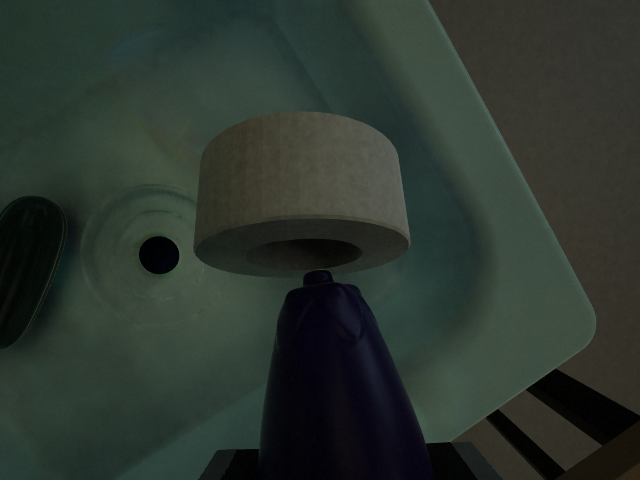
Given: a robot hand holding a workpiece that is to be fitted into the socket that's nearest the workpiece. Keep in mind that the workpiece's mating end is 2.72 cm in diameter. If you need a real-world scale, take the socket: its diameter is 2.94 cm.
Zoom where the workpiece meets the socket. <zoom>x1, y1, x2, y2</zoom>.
<zoom>100, 90, 490, 480</zoom>
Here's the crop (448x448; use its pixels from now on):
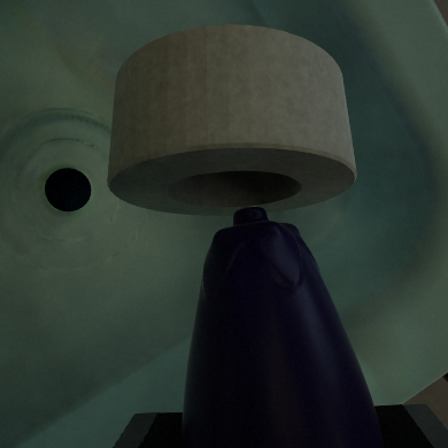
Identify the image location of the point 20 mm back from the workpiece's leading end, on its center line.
(262, 305)
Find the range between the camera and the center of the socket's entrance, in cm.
7.9 cm
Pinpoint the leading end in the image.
(248, 207)
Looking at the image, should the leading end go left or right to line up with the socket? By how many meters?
0.003 m left
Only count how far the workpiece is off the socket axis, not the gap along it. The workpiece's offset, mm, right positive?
3 mm
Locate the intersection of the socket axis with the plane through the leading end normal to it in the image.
(235, 209)
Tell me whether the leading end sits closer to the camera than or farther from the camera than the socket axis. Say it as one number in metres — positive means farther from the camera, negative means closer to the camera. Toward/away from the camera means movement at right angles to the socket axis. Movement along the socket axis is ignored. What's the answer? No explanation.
0.000
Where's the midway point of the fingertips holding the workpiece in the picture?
(280, 440)
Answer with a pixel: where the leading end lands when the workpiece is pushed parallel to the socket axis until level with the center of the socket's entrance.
(247, 190)
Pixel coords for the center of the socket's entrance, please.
(234, 192)
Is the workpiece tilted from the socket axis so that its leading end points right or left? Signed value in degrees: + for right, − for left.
-5.4
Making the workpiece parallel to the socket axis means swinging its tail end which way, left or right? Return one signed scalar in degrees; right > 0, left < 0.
-5.4
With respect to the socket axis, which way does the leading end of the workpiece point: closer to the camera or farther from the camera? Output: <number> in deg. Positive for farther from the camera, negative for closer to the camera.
-2.2
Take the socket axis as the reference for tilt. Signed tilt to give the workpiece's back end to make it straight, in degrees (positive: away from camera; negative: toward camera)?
-2.2°
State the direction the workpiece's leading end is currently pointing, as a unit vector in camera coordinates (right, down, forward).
[-0.14, -0.95, 0.27]
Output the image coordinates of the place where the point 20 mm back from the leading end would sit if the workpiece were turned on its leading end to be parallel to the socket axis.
(253, 306)
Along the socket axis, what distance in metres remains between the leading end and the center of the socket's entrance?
0.004 m
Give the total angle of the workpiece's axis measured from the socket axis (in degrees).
5.8
